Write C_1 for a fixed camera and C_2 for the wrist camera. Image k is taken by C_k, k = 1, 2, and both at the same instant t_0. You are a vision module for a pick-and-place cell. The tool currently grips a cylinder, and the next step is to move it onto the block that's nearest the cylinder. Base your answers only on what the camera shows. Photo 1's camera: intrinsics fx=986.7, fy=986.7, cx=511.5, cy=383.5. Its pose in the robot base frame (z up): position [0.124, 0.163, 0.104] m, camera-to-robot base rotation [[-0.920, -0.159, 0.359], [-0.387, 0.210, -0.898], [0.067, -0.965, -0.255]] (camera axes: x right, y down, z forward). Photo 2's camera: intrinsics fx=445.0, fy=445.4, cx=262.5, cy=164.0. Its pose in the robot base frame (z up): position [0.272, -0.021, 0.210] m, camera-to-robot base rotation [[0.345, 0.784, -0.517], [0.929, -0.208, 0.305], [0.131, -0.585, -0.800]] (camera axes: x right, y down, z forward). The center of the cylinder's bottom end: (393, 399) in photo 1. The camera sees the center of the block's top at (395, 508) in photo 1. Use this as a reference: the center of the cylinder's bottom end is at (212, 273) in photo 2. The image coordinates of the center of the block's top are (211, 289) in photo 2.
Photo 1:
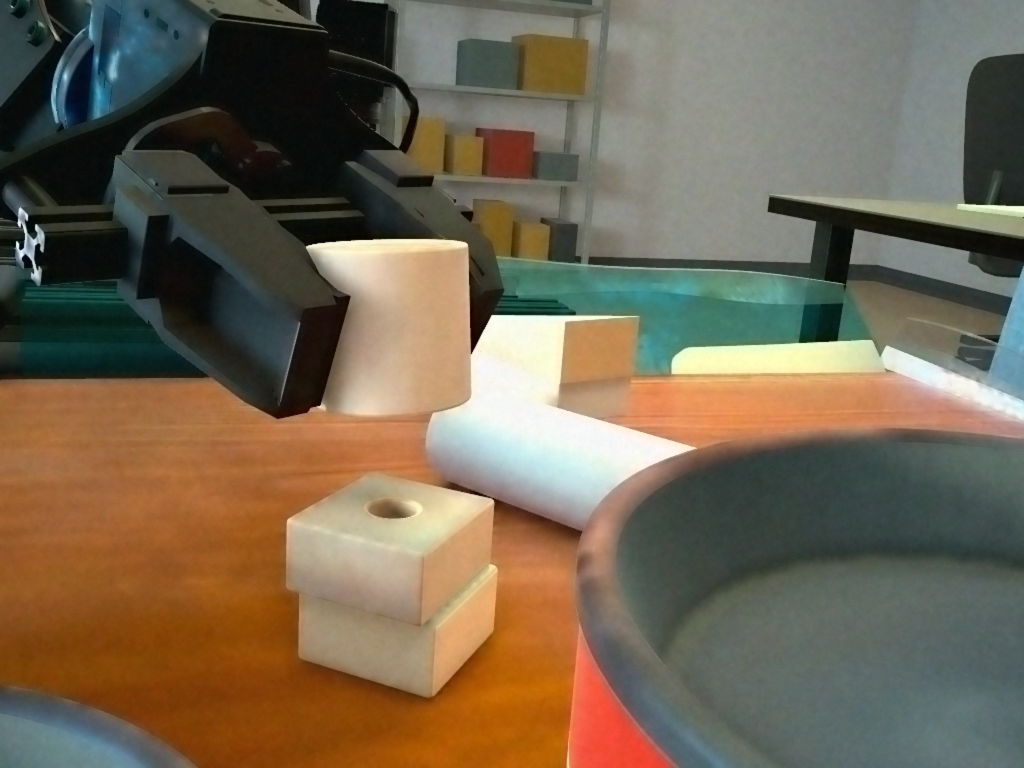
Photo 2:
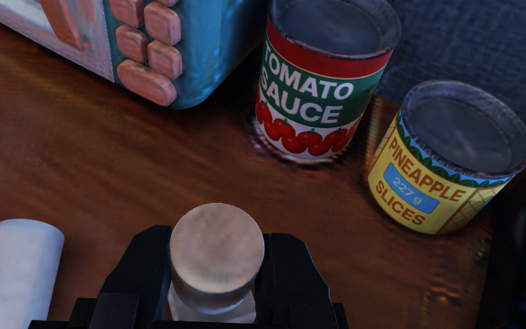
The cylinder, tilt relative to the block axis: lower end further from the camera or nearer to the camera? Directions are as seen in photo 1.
nearer
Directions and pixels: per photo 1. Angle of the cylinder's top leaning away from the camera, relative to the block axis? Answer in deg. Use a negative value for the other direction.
3
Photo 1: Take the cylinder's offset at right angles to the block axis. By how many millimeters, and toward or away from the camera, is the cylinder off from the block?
1.6 mm away from the camera.
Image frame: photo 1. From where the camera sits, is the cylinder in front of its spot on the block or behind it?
behind
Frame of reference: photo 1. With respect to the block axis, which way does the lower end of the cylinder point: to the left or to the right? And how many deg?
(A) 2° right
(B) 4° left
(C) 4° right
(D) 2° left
C
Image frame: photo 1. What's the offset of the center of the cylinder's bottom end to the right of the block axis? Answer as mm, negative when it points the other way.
-1.2
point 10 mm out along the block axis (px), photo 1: (397, 459)
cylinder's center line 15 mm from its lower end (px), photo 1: (390, 321)
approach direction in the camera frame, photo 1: [-0.07, 0.96, 0.26]
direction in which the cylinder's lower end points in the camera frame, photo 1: [0.01, 0.98, 0.21]
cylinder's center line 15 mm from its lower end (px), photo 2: (215, 260)
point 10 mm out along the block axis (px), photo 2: (212, 279)
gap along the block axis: 21.6 mm
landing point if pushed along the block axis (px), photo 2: (210, 293)
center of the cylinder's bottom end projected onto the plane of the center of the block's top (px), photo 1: (389, 504)
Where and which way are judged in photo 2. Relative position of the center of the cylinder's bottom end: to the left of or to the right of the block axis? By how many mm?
0.1 mm left
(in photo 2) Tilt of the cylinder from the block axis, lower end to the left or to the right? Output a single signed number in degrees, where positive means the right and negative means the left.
-1
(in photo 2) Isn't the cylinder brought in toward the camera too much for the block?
Yes
